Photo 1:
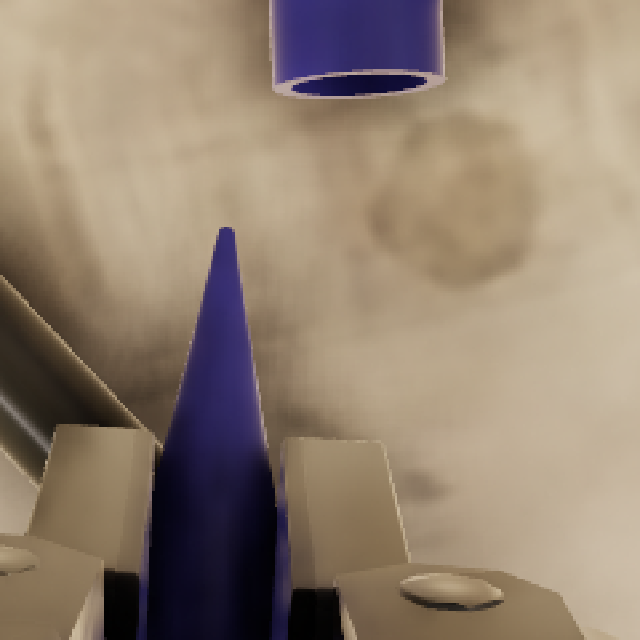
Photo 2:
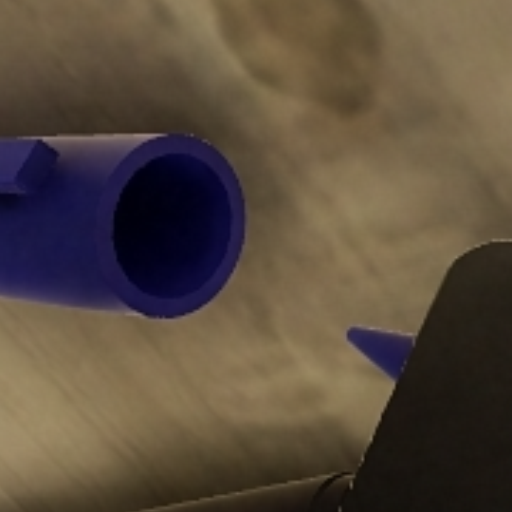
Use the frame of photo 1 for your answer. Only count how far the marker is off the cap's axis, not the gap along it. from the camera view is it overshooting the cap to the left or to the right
to the left
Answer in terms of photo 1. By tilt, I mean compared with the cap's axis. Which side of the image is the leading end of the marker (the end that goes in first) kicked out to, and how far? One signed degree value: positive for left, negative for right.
-4.6°
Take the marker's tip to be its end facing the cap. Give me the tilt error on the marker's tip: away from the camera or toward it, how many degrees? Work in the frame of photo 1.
Away from the camera, 11.4°
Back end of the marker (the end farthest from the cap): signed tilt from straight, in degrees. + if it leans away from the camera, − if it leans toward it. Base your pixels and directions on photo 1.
-11.4°
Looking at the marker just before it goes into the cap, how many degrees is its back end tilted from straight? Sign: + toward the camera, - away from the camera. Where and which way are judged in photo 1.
+11.4°
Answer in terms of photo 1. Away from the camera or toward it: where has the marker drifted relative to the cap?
Away from it
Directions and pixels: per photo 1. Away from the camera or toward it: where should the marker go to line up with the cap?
Toward it
